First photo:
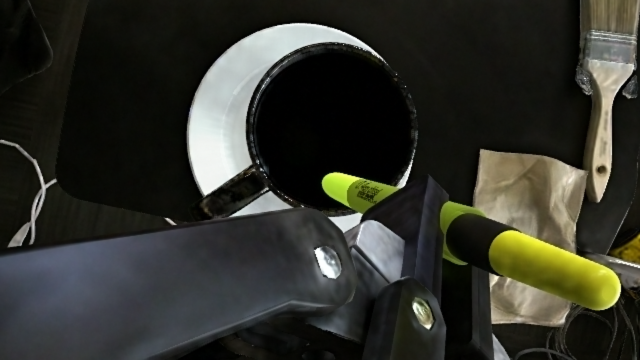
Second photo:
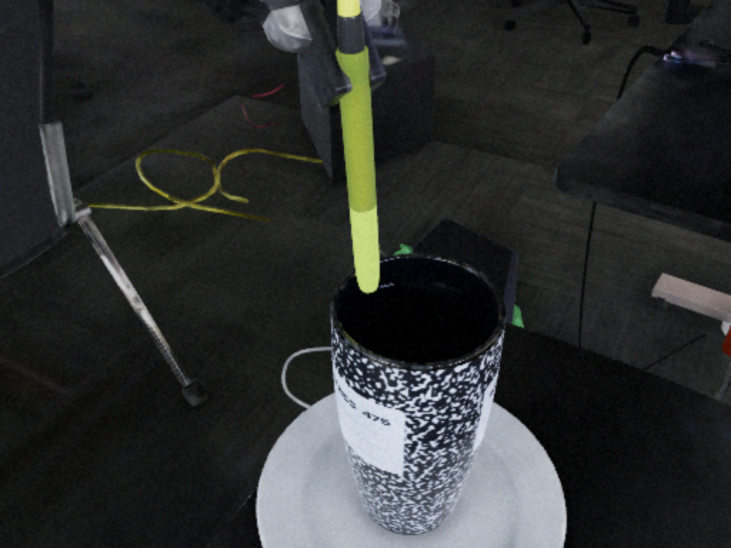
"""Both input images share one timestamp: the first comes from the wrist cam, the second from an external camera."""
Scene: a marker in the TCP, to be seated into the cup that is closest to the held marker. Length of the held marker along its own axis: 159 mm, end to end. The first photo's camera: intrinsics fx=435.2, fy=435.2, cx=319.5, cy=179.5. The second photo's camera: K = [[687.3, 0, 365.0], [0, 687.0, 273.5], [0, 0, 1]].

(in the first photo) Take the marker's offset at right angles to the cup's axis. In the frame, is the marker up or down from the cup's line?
It's down from the line in the frame.
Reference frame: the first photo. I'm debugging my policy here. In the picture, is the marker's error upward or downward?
Downward
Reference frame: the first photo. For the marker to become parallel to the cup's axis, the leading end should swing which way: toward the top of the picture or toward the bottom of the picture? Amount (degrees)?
2° down
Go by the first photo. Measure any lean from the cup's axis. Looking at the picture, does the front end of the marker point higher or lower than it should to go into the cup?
higher
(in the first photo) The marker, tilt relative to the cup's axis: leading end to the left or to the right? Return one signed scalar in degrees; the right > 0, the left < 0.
-4
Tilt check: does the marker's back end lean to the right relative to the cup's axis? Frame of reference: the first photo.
yes
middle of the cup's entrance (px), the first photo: (334, 130)
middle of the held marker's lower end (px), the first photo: (330, 183)
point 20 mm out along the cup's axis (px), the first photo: (342, 128)
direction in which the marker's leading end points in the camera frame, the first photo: [-0.21, -0.09, 0.97]
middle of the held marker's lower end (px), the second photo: (368, 287)
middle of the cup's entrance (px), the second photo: (417, 304)
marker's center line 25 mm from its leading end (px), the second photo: (366, 249)
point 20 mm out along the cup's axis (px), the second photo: (419, 271)
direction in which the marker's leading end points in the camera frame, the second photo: [0.06, 0.75, 0.65]
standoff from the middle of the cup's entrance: 3 mm
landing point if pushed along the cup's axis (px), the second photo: (368, 292)
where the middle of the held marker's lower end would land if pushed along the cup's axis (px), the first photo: (329, 182)
